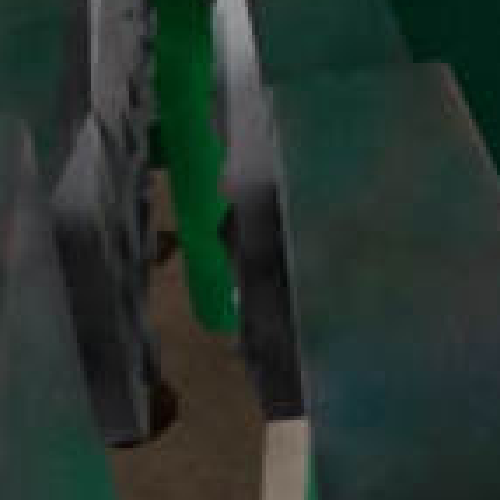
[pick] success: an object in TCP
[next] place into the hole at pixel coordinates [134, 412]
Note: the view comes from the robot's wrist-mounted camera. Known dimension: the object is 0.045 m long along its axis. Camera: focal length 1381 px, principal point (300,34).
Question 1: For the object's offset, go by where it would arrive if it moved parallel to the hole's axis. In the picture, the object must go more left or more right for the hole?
More left
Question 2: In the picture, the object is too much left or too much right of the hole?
Too much right
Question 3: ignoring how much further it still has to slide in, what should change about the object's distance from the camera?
make it closer
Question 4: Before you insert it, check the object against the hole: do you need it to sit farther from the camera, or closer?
Closer
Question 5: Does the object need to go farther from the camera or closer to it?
Closer to the camera, by 3.8 mm.
